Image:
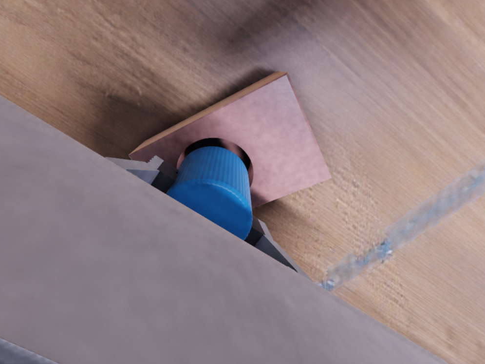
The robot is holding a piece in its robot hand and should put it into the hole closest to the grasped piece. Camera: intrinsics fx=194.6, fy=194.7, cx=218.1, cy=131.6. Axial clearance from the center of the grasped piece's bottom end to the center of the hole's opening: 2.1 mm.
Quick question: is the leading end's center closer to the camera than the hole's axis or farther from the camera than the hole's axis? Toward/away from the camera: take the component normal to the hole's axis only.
farther
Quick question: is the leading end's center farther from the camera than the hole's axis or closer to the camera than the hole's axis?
farther
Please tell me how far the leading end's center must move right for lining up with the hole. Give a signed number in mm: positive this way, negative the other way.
0
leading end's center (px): x=212, y=178
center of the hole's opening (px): x=214, y=174
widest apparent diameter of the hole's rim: 77 px
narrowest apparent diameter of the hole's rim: 68 px
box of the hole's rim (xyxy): [176, 137, 253, 206]
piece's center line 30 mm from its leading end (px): x=206, y=215
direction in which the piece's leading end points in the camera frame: [0.07, -0.33, 0.94]
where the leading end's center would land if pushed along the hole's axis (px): x=213, y=176
